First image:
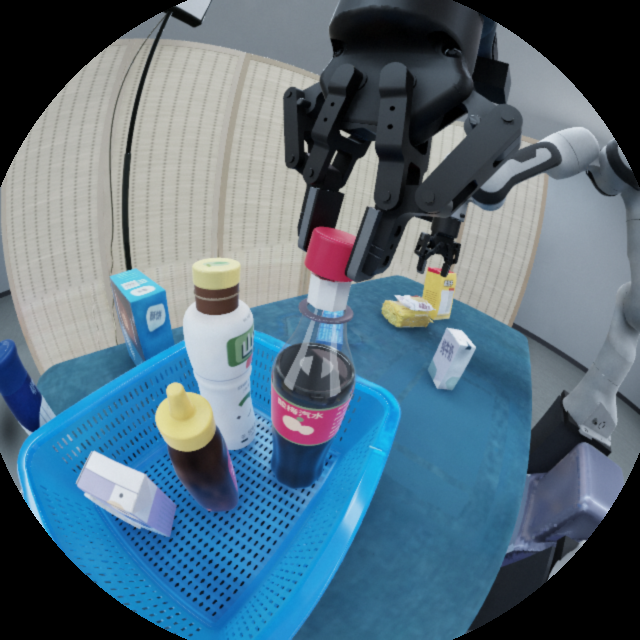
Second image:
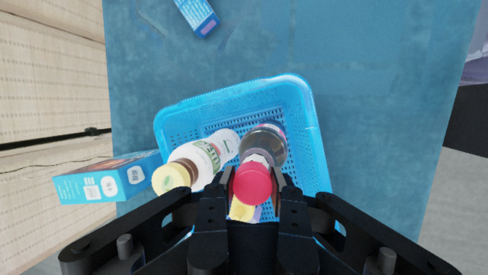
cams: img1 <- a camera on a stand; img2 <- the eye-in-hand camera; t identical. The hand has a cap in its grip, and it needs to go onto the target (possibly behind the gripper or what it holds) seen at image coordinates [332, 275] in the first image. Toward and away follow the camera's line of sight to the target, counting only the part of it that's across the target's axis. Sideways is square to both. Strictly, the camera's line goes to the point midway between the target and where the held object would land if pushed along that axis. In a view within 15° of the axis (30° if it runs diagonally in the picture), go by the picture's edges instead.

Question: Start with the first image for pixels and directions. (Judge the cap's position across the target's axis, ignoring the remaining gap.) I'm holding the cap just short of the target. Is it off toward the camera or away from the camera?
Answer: It's off toward the camera.

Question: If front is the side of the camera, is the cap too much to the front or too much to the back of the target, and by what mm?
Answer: Too much to the front, 3.0 mm.

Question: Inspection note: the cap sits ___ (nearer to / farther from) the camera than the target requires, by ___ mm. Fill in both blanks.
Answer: Nearer to, 3.0 mm

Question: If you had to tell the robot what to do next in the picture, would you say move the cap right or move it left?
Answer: I'd say move it right.

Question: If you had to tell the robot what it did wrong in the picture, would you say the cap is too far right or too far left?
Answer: I'd say it's too far left.

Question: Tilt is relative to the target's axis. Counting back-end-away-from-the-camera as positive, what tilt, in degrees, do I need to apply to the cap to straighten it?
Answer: 5 degrees

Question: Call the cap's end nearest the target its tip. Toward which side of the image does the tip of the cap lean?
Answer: Left

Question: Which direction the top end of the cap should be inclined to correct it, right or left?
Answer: It should be inclined to the left.
